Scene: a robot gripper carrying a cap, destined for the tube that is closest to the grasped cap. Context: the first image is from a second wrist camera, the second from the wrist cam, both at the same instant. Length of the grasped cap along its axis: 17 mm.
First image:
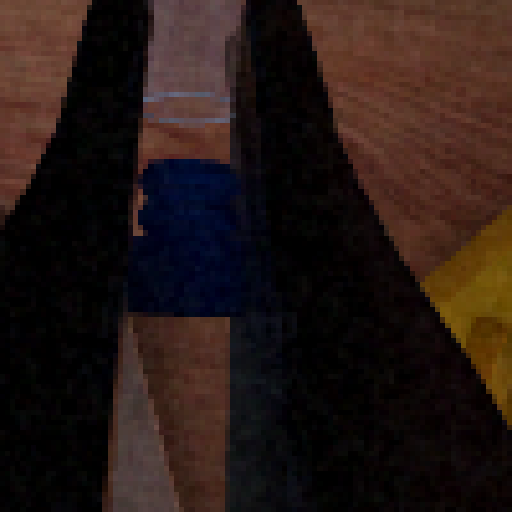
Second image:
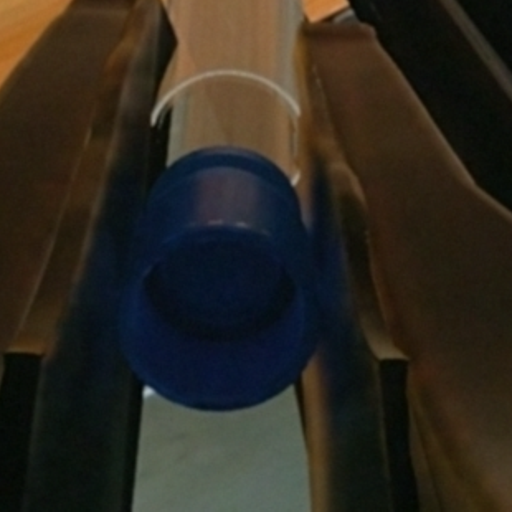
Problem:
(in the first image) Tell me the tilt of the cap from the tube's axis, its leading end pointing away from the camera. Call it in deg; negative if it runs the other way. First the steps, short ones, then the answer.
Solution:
If it were straight, the cap would be seen about 77° from end-on
It's seen about 83° from end-on
Its rear end leans 83 - 77 = 6° away from the camera, so its leading end points towards the camera
Answer: -6
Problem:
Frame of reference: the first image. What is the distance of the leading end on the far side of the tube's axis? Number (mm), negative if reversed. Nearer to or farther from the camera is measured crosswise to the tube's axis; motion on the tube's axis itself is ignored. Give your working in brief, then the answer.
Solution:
The first image: leading end at (189, 164), tube at (189, 110)
The second image: leading end at (224, 209), tube at (227, 143)
Let g be the gap along the axis, d the offset away from the first image's camera, and s the offset to the right in the first image
s ≈ 0.2 mm
In the first image it looks 6.0 mm out along the axis: 0.96 g + 0.26 d = 6.0
In the second image it looks 4.6 mm out along the axis: 0.48 g - 0.88 d + 0.08 s = 4.6
Solving: g = 6.7 mm, d = -1.6 mm
Answer: -1.6
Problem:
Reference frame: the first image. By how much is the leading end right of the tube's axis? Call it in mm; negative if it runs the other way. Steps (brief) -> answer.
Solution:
Leading end at (189, 164), tube at (189, 110)
Gap along the axis ≈ 6.7 mm
Pushed straight in, it lands at (190, 106)
Its miss has a component of 1.4 px right
Scale that way ≈ 8.92 px/mm
Offset = 1.4 / 8.92 = 0.2 mm
Answer: 0.2
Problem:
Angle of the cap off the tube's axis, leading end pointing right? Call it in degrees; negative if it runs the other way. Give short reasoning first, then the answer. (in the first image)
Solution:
Leading end at (189, 164)
10 mm back along its center line: (186, 254)
If it were straight, that would be at (187, 253)
The difference has a component of 0.8 px left
At about 9.17 px/mm, that's 0.8 / 9.17 = 0.1 mm
Its rear end leans asin(0.1 / 10) = 1° that way, so its leading end points right
Answer: 1
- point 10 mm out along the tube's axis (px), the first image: (187, 196)
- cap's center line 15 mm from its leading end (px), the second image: (218, 308)
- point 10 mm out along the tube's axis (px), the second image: (224, 213)
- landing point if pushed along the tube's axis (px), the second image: (226, 163)
